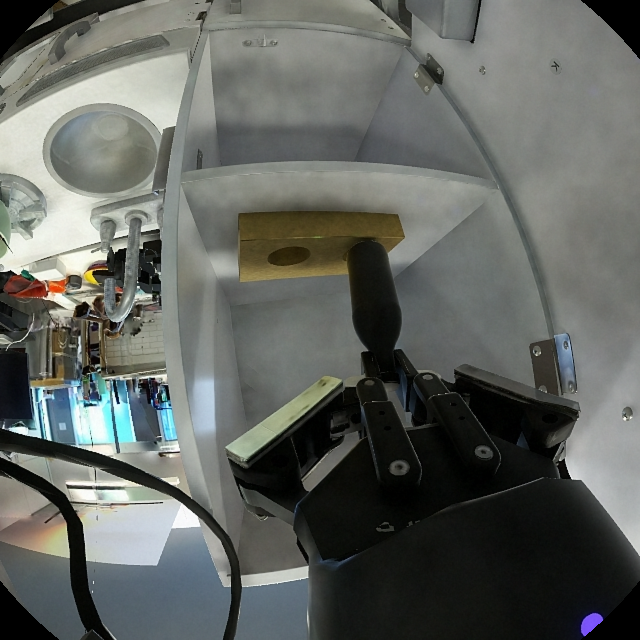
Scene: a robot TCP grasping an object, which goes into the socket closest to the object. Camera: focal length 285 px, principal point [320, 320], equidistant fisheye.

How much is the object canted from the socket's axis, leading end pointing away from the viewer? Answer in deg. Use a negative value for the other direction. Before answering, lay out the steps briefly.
If it were straight, the object would be seen about 69° from end-on
It's seen about 42° from end-on
Its back end leans 69 - 42 = 27° toward the viewer, so its leading end points away from the viewer
Answer: 27

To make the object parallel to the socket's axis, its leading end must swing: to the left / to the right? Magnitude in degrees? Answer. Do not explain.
Left, 2°

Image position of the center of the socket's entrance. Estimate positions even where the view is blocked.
[362, 254]

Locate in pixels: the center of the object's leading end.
[366, 255]

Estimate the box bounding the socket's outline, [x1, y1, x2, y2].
[342, 244, 381, 262]

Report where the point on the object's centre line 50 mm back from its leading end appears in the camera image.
[375, 306]

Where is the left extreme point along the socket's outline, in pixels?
[342, 258]

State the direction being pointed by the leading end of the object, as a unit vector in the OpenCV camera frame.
[-0.01, -0.81, 0.59]

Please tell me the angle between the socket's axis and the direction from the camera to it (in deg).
68°

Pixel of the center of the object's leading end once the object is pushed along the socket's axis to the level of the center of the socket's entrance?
[363, 244]

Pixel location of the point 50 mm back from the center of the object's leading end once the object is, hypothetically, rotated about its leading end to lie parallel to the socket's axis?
[380, 318]

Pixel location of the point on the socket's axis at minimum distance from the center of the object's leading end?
[364, 264]
